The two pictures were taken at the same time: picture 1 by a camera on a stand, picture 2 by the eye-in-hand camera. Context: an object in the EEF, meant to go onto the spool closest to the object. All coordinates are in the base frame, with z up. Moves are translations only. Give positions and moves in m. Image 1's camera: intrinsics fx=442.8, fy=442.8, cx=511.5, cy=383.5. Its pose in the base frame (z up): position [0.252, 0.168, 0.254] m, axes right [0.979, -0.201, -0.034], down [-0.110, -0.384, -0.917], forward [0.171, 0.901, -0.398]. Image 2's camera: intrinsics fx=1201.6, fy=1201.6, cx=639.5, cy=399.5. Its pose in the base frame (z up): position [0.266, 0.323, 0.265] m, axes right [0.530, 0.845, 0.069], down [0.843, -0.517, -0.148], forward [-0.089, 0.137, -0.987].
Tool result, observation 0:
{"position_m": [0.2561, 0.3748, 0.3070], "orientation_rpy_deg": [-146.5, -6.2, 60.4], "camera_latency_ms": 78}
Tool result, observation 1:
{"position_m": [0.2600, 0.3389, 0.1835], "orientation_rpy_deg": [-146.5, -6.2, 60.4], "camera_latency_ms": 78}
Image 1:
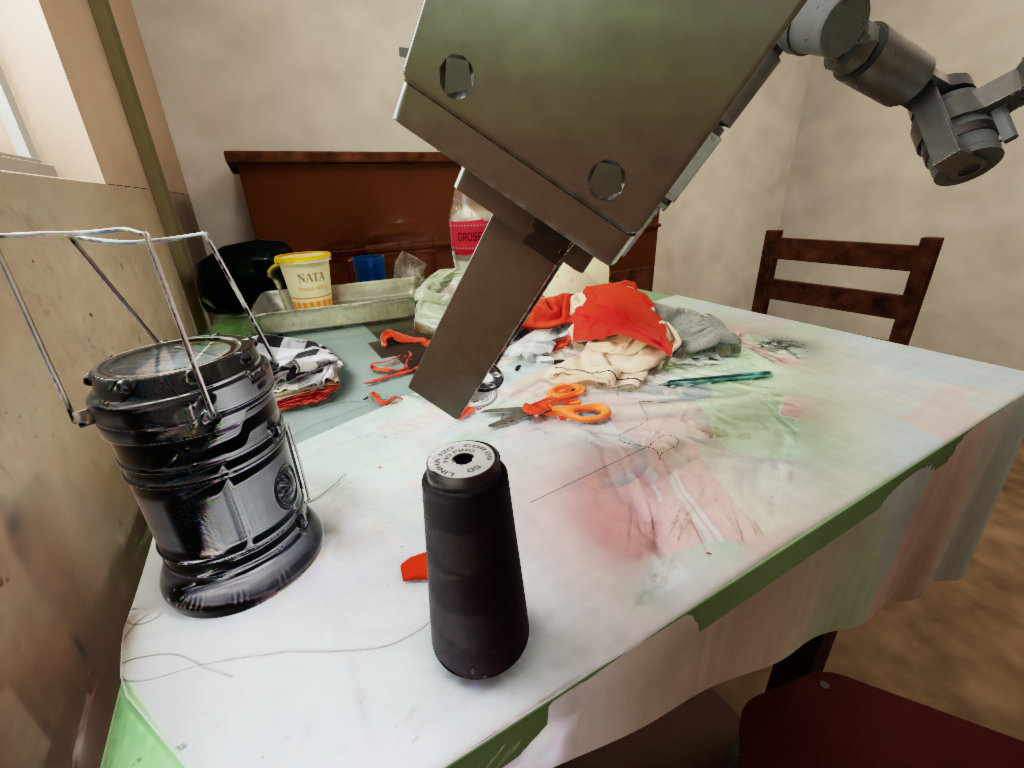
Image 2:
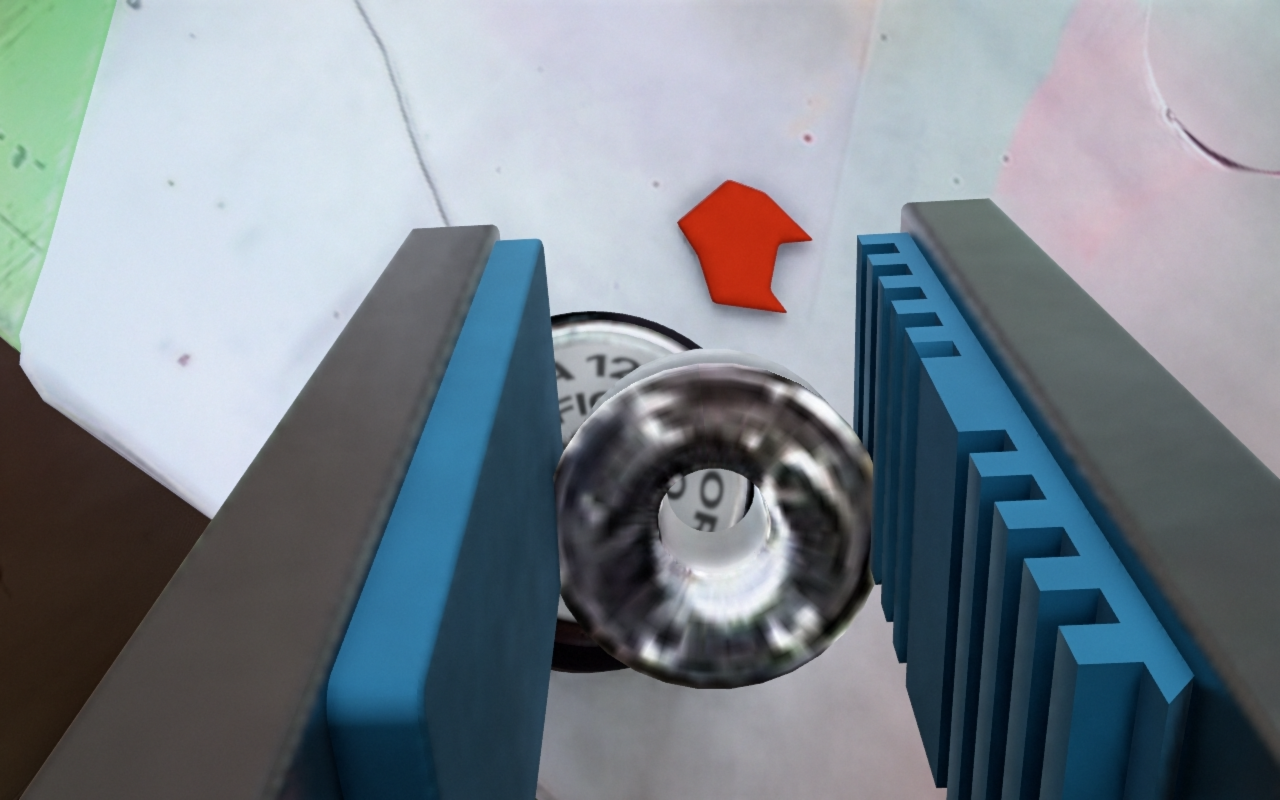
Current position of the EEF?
[0.2600, 0.3389, 0.1835]
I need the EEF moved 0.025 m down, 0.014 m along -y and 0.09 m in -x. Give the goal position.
[0.1700, 0.3249, 0.1585]
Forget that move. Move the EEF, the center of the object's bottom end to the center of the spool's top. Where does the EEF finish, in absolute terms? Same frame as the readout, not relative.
[0.2535, 0.3344, 0.1539]
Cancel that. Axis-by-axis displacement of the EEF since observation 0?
[0.0039, -0.0359, -0.1235]
